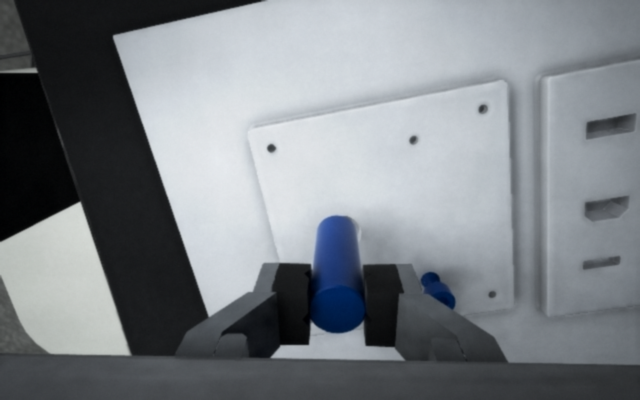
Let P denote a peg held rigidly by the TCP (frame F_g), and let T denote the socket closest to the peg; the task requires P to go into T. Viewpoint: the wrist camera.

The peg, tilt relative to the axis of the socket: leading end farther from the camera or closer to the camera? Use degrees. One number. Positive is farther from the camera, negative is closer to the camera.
-1.5
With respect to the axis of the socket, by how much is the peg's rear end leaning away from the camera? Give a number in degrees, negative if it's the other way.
1.5
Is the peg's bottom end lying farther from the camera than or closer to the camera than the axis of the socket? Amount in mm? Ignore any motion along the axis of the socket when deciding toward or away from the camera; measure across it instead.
closer, 10.6 mm
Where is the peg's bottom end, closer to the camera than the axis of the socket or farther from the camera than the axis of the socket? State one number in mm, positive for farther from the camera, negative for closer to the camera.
-10.6
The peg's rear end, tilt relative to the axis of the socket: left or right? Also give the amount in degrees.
left, 0.3°
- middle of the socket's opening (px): x=342, y=233
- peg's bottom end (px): x=336, y=233
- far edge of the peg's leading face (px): x=337, y=251
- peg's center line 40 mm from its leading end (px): x=337, y=291
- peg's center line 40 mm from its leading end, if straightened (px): x=337, y=288
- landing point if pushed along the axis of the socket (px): x=336, y=212
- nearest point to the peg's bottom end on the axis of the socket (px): x=343, y=257
